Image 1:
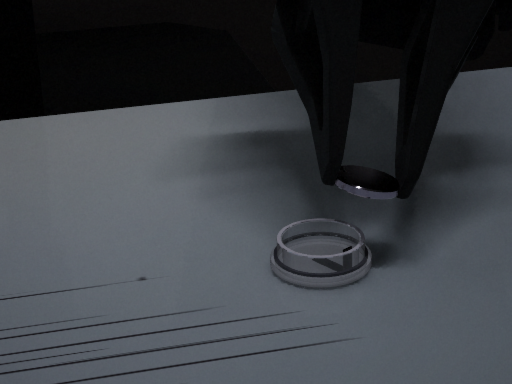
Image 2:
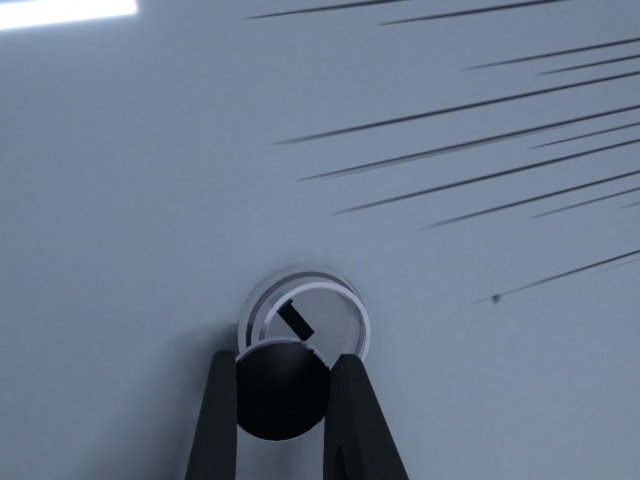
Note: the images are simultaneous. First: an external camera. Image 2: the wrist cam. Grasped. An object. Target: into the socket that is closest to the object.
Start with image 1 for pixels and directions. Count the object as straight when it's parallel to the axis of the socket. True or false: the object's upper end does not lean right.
false

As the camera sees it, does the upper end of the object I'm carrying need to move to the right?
No

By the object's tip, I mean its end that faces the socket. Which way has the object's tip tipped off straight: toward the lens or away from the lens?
Toward the lens, by 4.4°.

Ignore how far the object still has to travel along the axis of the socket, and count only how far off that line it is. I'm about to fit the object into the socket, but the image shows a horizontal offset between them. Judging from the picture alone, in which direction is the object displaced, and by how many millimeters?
Right, 12.6 mm.

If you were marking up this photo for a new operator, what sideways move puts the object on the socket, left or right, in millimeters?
Left, 12.6 mm

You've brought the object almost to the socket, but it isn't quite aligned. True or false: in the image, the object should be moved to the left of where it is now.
True

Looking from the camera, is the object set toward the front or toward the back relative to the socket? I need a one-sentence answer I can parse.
It is set toward the back.

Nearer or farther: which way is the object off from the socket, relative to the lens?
Farther
